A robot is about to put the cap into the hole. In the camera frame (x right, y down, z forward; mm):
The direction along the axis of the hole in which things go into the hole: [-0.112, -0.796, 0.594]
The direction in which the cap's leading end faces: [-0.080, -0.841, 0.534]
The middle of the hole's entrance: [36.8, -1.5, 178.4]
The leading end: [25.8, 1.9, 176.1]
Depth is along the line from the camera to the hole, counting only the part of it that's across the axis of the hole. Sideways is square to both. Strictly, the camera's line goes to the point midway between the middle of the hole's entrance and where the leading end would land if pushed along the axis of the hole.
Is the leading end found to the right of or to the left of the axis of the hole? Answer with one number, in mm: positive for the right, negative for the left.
-10.9

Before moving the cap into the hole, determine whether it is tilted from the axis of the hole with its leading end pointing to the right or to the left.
Right

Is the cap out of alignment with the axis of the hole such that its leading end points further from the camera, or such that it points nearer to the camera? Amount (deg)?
Nearer, 3.6 degrees
